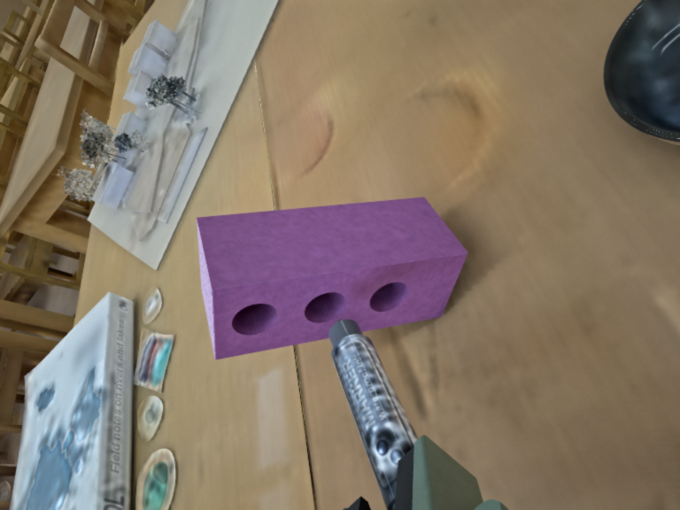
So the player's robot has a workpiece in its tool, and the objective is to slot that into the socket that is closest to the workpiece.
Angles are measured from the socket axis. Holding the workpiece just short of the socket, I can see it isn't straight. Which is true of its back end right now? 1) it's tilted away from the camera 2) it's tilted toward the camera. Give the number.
2
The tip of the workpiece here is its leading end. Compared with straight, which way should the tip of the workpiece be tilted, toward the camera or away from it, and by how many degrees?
Toward the camera, 9°
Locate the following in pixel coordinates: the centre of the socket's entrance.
[325, 308]
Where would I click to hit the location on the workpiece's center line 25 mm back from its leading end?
[355, 359]
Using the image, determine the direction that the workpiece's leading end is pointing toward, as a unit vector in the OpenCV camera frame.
[-0.28, -0.55, 0.79]
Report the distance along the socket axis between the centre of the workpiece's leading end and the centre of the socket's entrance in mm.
10.2 mm
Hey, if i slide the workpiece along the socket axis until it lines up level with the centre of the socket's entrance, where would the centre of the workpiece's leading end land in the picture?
[332, 305]
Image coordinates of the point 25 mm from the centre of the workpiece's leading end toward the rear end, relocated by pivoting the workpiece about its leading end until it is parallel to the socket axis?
[358, 364]
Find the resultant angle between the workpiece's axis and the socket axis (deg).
9
